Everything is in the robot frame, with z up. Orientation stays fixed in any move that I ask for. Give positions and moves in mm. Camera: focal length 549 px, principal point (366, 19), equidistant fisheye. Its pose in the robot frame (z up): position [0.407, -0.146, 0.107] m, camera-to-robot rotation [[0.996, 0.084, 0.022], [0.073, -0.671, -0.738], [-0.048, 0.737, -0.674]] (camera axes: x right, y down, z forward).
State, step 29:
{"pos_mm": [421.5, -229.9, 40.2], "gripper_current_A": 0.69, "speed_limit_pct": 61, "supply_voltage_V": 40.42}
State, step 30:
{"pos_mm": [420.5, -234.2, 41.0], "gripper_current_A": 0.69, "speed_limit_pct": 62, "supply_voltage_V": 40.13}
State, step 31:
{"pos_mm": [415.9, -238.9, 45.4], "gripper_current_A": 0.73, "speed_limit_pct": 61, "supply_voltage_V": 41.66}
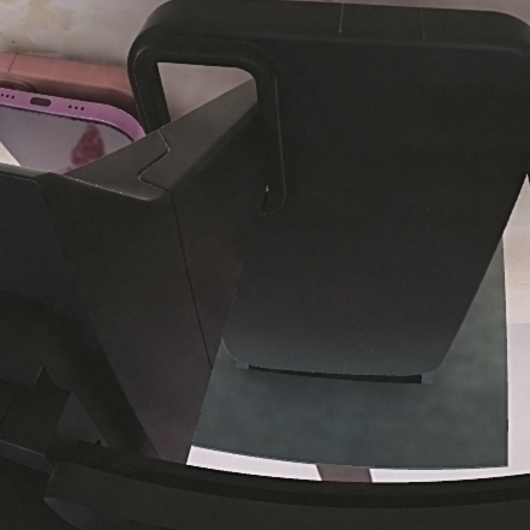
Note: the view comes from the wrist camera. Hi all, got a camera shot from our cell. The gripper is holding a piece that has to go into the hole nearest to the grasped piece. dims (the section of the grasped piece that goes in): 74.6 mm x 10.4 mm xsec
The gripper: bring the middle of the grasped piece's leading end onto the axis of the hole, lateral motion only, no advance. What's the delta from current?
[0.2, 0.0, -0.5]

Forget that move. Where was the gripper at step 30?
[420.5, -234.2, 41.0]
